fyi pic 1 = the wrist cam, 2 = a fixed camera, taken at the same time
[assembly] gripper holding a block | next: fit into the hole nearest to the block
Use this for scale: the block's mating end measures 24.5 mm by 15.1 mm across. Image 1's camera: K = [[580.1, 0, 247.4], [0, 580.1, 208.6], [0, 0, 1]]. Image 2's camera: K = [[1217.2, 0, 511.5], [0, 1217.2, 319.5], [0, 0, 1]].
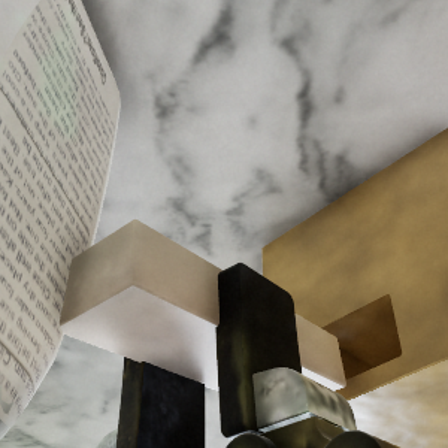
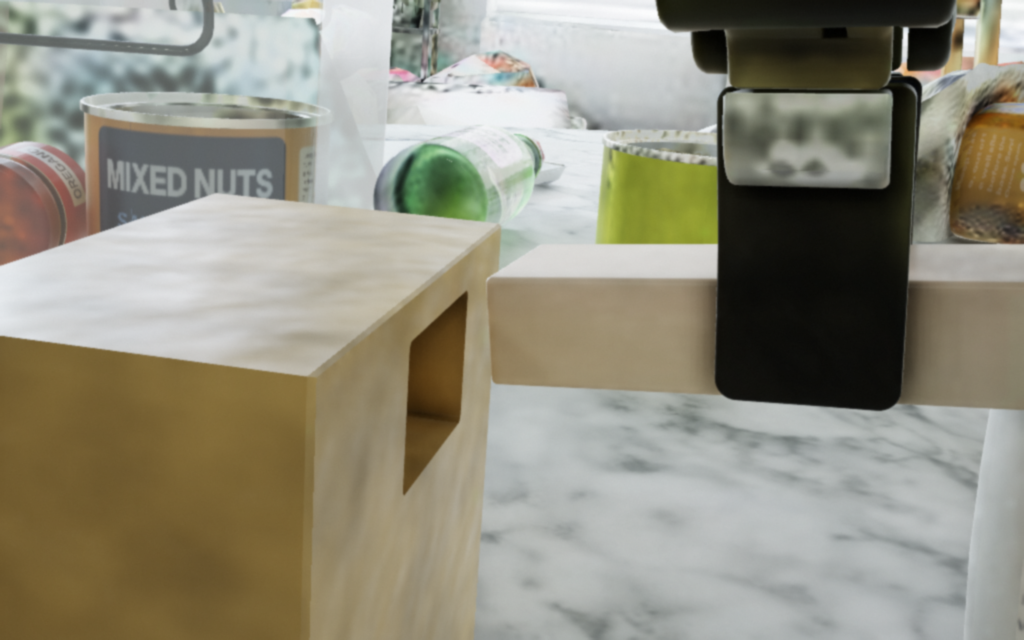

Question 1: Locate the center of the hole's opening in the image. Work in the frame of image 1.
[353, 342]
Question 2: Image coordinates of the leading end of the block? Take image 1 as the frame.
[306, 375]
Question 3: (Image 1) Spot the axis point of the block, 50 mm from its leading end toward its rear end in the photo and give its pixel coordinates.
[184, 317]
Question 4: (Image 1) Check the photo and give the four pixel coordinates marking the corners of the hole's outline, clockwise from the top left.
[312, 332], [389, 292], [402, 355], [317, 392]
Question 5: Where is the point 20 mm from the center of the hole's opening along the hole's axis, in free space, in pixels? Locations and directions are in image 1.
[308, 315]
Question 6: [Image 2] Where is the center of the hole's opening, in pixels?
[437, 385]
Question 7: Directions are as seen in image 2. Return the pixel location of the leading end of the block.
[515, 310]
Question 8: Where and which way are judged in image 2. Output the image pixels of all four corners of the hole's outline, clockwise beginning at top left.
[409, 342], [468, 288], [460, 421], [402, 498]
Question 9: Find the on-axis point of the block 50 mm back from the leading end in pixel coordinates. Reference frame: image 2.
[886, 319]
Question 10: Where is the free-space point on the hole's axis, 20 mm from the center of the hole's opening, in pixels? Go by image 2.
[584, 405]
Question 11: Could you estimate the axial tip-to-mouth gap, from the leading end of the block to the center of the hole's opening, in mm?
7.6 mm
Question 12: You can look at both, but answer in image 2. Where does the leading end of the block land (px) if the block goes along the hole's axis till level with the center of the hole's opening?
[463, 304]
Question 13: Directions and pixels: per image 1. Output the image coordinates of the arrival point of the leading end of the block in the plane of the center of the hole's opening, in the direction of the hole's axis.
[323, 384]
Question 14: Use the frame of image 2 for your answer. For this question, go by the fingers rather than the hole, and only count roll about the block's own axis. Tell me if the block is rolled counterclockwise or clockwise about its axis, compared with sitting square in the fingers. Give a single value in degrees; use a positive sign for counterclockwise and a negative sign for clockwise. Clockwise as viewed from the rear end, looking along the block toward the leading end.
1
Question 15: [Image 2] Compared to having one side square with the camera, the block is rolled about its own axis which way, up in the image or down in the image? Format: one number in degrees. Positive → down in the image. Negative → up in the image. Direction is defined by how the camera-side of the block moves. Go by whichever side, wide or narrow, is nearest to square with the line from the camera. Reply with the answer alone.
14
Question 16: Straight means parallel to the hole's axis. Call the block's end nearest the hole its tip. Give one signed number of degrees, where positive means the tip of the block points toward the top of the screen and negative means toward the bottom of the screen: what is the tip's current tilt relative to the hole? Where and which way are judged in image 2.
-5
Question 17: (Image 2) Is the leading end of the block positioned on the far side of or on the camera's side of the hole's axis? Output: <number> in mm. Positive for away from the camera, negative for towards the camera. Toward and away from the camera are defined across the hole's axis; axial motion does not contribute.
9.3
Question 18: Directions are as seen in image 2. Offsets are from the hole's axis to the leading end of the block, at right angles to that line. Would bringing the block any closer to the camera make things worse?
No
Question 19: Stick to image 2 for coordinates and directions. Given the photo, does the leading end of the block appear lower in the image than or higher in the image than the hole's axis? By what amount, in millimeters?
higher, 11.7 mm
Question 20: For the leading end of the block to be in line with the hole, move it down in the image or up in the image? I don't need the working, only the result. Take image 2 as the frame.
down
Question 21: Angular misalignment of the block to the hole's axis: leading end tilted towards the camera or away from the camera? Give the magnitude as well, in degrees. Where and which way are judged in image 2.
away, 8°
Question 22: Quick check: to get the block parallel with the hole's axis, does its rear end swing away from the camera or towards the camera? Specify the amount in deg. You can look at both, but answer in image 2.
away, 8°
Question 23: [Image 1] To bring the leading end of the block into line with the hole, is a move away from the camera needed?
no
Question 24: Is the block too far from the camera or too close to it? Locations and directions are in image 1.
Too far from the camera, by 3.2 mm.
